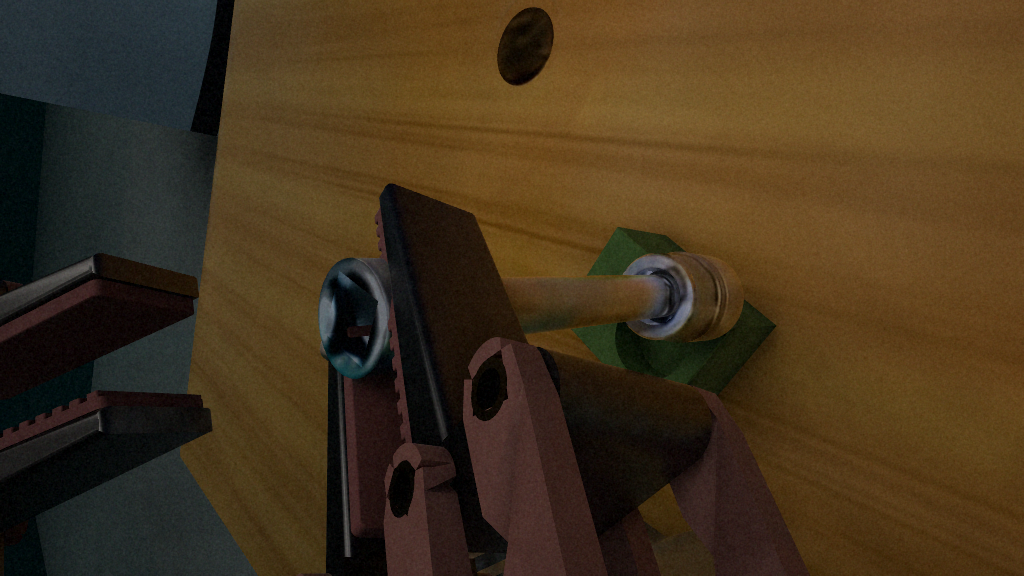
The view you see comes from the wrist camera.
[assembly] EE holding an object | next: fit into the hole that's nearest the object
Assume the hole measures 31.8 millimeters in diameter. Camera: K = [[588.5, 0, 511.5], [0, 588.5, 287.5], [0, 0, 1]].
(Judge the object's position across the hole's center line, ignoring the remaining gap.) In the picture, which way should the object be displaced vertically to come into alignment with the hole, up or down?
Down

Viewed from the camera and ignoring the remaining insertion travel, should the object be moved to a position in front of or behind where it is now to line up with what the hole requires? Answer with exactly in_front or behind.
behind

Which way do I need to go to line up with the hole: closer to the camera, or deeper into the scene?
Deeper into the scene.

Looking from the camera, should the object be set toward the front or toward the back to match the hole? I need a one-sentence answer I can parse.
It should be set toward the back.

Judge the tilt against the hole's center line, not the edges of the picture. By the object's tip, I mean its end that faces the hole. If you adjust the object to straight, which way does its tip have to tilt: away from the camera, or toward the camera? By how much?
Toward the camera, 3 degrees

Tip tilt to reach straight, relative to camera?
3° toward the camera.
